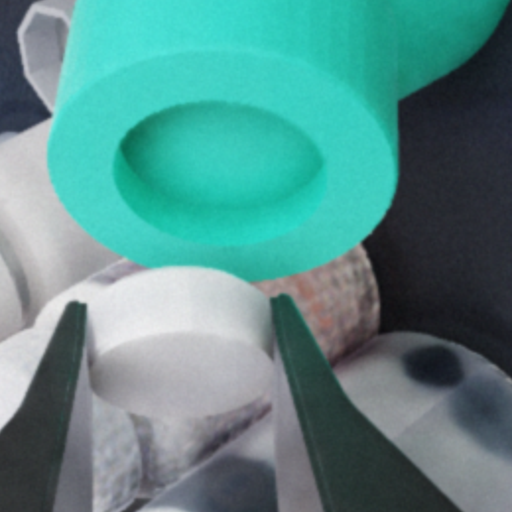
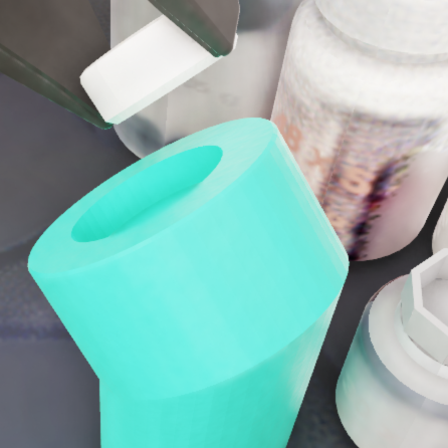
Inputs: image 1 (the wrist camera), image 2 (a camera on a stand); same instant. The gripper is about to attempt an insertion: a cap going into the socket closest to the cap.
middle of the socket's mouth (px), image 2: (144, 192)
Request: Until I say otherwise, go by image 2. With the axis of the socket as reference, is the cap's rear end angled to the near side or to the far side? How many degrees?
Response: 9° to the far side
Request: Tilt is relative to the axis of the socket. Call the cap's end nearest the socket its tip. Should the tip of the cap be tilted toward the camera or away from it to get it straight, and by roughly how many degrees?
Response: Away from the camera, 9°
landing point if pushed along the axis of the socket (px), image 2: (206, 141)
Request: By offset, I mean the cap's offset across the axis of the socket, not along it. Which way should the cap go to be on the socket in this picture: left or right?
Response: left
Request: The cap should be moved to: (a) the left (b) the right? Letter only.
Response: a
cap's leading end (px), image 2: (174, 87)
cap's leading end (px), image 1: (177, 310)
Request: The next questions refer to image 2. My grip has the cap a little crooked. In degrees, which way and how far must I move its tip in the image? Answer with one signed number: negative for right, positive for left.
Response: 2°
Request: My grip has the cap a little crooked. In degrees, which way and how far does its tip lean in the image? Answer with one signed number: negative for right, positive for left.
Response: -2°
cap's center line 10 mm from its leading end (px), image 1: (180, 372)
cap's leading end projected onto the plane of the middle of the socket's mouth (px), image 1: (184, 248)
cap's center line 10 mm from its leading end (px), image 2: (144, 39)
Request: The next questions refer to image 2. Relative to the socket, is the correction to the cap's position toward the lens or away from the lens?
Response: Toward the lens
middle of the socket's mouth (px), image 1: (219, 177)
